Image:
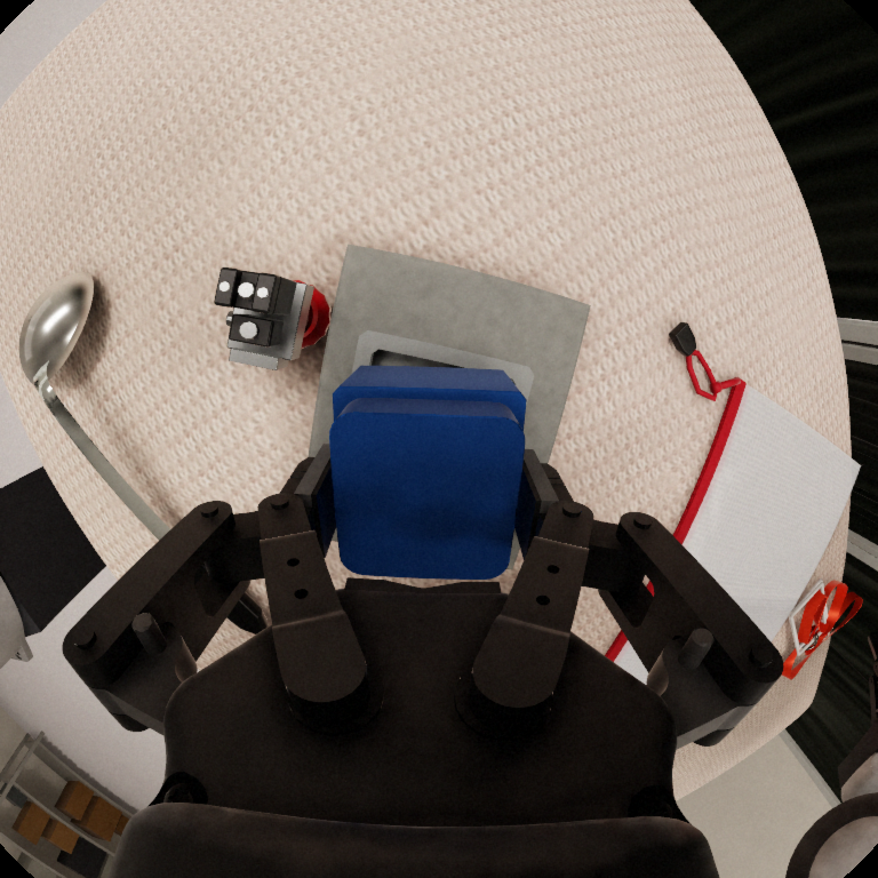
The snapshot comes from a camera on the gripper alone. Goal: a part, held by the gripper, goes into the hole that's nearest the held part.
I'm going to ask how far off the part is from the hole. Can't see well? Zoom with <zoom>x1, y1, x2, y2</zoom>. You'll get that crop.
<zoom>260, 230, 610, 580</zoom>
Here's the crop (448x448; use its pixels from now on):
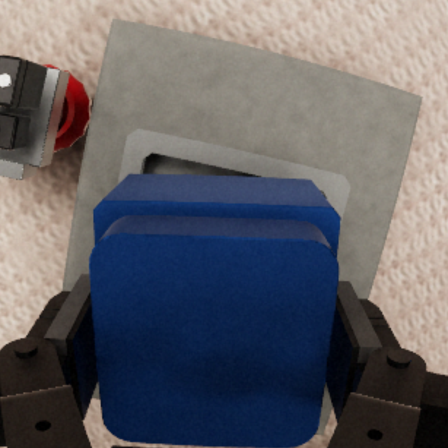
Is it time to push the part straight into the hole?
Not yet. Swing the part's back end 5° to the right and 4° nearer to the camera, pivoting on its leading end. Roll it 11° clockwise, as seen from its back end. Then slide it straight in.
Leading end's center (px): [217, 271]
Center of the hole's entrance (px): [217, 265]
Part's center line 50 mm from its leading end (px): [211, 348]
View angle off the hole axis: 16°
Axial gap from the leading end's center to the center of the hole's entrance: 7.3 mm
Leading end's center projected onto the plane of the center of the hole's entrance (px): [216, 264]
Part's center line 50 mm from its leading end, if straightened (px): [227, 332]
